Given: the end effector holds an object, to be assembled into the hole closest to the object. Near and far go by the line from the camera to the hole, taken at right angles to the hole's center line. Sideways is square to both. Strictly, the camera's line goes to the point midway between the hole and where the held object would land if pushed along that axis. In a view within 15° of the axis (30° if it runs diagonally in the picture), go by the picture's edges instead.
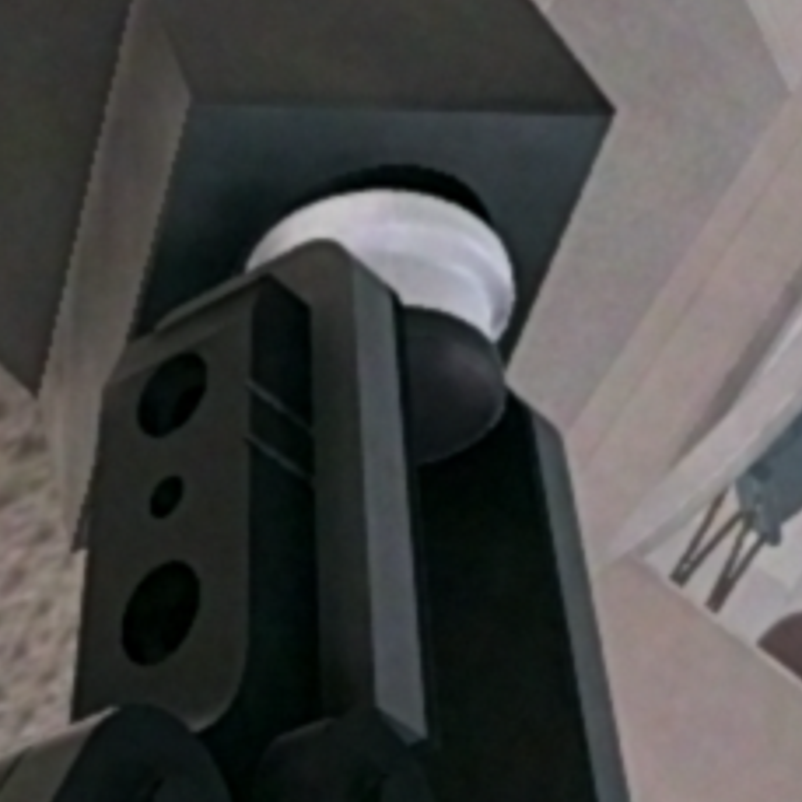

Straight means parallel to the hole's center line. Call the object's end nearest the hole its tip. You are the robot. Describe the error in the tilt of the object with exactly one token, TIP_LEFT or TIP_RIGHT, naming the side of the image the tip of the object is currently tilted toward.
TIP_RIGHT
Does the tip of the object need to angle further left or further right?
Further left
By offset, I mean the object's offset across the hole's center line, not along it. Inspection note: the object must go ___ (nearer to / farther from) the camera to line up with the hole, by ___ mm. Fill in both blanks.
Farther from, 4.2 mm
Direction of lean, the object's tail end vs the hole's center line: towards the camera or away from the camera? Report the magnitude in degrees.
Away, 1 deg
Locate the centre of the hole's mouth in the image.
(362, 276)
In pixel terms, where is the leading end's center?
(376, 274)
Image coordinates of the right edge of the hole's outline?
(489, 214)
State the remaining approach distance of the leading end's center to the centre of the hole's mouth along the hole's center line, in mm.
4.3 mm
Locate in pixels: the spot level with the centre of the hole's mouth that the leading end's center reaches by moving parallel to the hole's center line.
(360, 241)
